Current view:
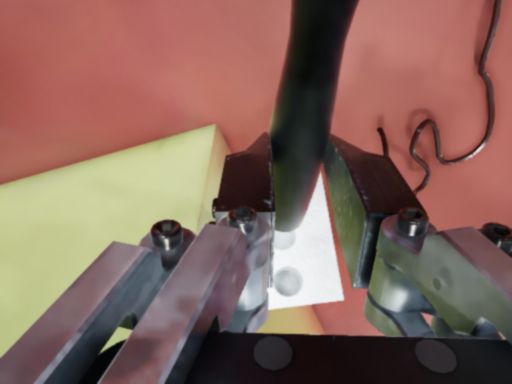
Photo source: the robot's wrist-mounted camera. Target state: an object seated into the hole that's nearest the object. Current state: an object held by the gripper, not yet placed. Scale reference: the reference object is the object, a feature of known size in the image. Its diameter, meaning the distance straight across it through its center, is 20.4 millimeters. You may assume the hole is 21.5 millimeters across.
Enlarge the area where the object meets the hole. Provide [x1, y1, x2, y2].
[190, 120, 380, 310]
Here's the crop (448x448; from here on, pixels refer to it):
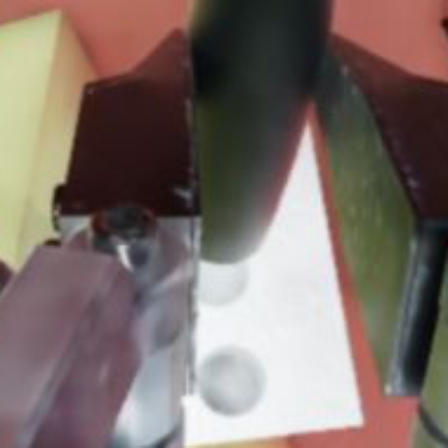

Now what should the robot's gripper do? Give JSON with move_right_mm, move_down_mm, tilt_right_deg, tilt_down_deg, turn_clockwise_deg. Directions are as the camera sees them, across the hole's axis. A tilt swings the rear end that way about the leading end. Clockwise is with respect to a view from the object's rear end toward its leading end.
{"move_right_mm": 1.2, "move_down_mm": -8.1, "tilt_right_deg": -2, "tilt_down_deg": 8, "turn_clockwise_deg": 0}

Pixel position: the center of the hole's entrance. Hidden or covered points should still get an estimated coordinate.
x=215, y=272

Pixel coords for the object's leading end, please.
x=221, y=220

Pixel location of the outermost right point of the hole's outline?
x=250, y=272

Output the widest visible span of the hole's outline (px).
68 px

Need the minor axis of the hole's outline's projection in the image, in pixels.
67 px

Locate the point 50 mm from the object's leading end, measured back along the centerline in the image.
x=242, y=101

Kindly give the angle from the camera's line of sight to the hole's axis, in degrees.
10 degrees

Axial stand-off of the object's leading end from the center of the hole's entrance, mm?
Hard to tell from nearly end-on: probably 83 to 113 mm. A side view would settle it.

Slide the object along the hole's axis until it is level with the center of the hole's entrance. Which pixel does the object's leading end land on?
x=212, y=298
